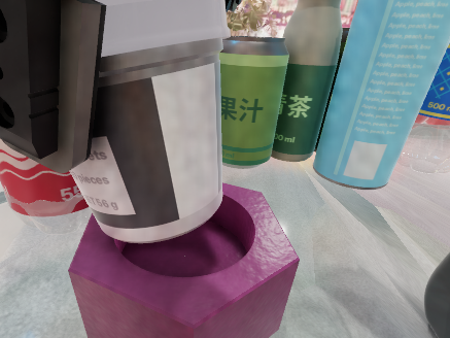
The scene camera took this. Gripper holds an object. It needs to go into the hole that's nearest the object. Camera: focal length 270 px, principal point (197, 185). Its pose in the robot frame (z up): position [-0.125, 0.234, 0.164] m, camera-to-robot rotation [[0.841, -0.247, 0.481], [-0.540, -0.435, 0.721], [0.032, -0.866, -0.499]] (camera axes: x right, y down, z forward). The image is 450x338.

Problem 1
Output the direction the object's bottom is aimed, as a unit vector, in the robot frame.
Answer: [0.13, -0.15, -0.98]

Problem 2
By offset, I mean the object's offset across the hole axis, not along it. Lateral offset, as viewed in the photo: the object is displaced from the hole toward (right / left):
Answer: Left

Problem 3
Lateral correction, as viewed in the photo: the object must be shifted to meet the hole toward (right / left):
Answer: Right

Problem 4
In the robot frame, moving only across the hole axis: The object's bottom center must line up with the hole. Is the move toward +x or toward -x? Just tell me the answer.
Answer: +x

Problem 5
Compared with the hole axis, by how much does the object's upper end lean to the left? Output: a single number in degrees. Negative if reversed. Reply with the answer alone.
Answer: 11

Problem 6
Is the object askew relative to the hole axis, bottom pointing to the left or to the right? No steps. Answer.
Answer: Right

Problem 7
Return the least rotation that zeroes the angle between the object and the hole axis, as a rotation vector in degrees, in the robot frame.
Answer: [9, 7, 0]

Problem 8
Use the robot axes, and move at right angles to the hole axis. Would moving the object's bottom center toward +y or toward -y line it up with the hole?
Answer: -y

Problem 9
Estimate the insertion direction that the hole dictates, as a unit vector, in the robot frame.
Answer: [0.00, 0.00, -1.00]

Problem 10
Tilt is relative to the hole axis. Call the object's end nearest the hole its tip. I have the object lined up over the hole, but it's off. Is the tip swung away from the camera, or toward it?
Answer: Toward the camera.

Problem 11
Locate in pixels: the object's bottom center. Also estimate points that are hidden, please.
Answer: (162, 205)

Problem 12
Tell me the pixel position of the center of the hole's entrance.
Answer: (185, 222)

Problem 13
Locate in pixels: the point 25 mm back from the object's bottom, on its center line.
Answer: (148, 150)

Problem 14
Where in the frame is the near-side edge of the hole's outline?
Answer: (189, 277)

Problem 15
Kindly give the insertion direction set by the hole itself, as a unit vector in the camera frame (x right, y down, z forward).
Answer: [-0.03, 0.87, 0.50]

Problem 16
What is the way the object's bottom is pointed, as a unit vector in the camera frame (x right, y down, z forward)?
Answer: [0.16, 0.88, 0.44]

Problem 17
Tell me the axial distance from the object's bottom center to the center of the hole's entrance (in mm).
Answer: 8.6 mm

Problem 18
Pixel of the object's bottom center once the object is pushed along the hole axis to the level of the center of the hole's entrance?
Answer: (162, 221)
